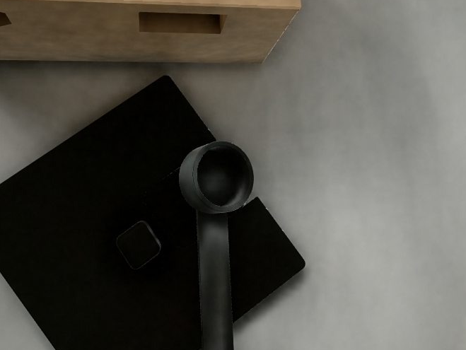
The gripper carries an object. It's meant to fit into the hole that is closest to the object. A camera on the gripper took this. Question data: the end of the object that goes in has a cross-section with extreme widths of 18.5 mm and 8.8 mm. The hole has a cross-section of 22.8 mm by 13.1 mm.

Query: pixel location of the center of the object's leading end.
[214, 143]
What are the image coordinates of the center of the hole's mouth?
[182, 23]
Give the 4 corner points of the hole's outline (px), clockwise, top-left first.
[138, 11], [227, 14], [220, 33], [139, 31]
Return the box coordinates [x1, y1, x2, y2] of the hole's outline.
[138, 11, 227, 33]
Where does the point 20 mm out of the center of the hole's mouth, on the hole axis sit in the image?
[185, 96]
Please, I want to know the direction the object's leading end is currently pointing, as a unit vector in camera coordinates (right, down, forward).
[-0.06, -0.99, 0.10]
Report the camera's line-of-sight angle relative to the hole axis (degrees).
67°
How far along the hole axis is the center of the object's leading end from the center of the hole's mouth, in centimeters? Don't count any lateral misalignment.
3.22 cm
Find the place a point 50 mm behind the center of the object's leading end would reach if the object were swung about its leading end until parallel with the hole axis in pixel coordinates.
[223, 332]
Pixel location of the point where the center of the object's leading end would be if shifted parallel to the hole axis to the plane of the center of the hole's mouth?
[209, 29]
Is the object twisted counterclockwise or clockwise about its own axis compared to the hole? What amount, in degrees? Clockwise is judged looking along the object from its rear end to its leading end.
clockwise, 20°
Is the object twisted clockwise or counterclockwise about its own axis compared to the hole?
clockwise
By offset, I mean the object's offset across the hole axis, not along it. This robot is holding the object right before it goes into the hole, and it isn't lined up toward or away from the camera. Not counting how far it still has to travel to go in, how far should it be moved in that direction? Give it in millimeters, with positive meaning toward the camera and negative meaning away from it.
+4.3 mm
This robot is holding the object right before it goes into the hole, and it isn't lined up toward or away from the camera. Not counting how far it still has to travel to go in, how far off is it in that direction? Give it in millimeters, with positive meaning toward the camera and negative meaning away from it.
-4.3 mm
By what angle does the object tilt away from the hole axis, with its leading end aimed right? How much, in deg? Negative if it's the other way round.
-1
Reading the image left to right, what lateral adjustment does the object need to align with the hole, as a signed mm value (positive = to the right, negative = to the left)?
-7.4 mm
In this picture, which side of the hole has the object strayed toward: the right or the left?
It has strayed toward the right.
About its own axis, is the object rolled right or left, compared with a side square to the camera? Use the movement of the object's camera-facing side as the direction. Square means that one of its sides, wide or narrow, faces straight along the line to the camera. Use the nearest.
right
